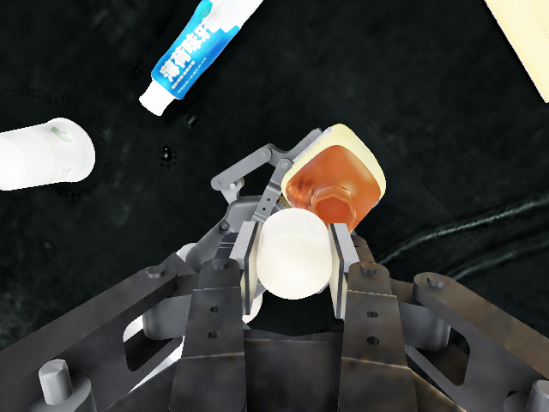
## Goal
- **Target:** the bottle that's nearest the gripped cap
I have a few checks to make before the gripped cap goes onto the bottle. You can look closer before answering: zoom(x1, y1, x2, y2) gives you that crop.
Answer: zoom(220, 120, 410, 310)
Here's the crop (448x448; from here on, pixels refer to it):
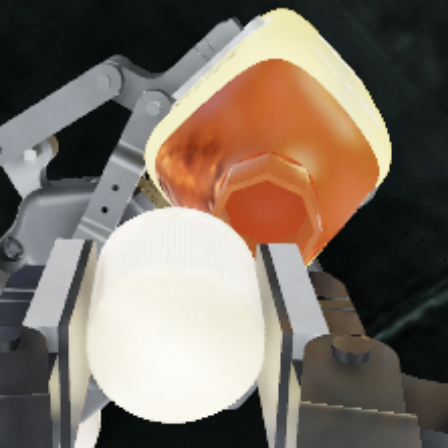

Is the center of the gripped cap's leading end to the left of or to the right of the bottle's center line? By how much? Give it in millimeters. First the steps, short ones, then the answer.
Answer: Leading end at (177, 281), bottle at (264, 228)
Gap along the axis ≈ 31.1 mm
Pushed straight on, it lands at (193, 232)
Its miss has a component of 68.8 px left
Scale that way ≈ 4.53 px/mm
Offset = 68.8 / 4.53 = 15.2 mm
So: left, 15.2 mm

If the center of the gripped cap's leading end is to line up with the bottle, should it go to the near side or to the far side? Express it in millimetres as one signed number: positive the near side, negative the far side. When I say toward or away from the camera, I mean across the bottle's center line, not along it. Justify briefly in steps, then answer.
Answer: Leading end at (177, 281), bottle at (264, 228)
Gap along the axis ≈ 31.1 mm
Pushed straight on, it lands at (193, 232)
Its miss has a component of 18.5 px to the far side
Scale that way ≈ 4.3 px/mm
Offset = 18.5 / 4.3 = 4.3 mm
So: 4.3

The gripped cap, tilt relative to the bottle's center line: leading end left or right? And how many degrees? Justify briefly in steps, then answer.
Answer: Leading end at (177, 281)
20 mm back along its center line: (176, 334)
If it were straight, that would be at (163, 323)
The difference has a component of 14.8 px right
At about 5.95 px/mm, that's 14.8 / 5.95 = 2.5 mm
Its rear end leans asin(2.5 / 20) = 7° that way, so its leading end points left
So: left, 7°

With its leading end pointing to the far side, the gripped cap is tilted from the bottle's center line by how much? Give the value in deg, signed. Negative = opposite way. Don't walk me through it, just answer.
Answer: -4

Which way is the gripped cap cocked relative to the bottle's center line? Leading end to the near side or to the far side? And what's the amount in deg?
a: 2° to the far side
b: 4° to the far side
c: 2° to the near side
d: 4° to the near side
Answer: d
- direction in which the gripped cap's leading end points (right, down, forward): [0.06, -0.36, 0.93]
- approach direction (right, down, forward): [0.17, -0.27, 0.95]
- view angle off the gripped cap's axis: 26°
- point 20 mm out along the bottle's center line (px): (262, 258)
